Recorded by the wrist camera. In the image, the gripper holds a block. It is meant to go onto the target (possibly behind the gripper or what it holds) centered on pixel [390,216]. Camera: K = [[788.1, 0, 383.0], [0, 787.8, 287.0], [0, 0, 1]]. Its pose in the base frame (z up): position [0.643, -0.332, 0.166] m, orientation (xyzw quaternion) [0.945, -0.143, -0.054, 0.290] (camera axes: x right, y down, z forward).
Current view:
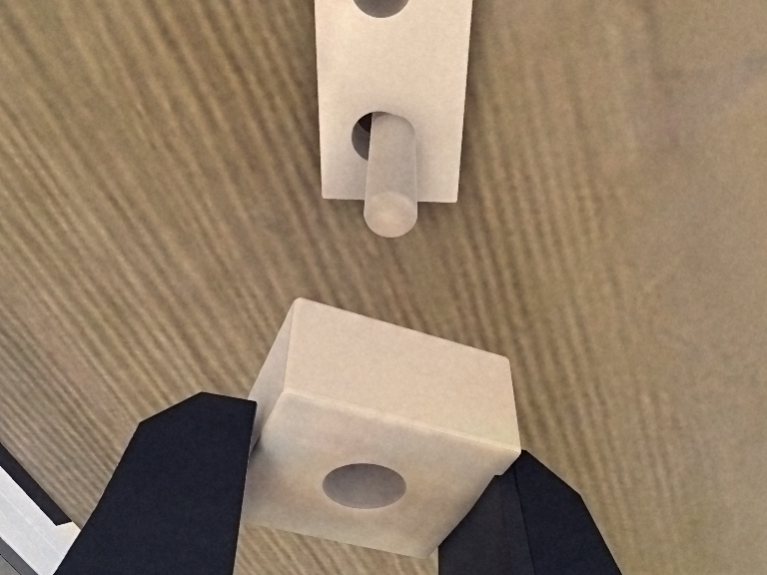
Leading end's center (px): (366, 391)
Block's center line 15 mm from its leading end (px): (363, 487)
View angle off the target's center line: 29°
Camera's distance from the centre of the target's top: 13.5 cm
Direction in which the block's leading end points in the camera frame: [0.01, -0.70, 0.72]
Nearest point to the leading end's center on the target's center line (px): (387, 348)
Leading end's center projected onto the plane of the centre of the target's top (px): (374, 254)
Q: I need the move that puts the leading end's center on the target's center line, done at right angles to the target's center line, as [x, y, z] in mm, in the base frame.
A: [5.0, 6.4, 0.0]
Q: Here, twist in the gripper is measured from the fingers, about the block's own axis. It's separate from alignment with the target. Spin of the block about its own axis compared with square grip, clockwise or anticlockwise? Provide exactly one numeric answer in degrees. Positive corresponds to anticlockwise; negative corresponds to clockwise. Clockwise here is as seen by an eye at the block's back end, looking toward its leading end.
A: -6
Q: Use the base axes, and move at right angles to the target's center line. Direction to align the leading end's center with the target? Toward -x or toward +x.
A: +x
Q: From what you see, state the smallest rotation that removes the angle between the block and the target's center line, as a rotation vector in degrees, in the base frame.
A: [-10, 3, 0]
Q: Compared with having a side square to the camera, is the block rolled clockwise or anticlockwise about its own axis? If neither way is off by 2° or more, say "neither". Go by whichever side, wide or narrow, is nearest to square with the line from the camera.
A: Clockwise
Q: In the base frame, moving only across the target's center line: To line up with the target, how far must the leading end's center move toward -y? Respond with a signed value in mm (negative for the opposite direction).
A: -6
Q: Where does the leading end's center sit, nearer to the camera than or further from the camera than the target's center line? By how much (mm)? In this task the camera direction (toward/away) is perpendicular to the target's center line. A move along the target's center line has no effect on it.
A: Further, 8 mm
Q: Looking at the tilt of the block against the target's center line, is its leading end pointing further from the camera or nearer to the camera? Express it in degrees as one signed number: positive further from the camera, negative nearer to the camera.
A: -10
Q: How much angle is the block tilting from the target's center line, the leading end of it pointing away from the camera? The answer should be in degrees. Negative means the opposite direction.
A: -10
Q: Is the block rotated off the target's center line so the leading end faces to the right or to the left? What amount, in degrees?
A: Left, 1°
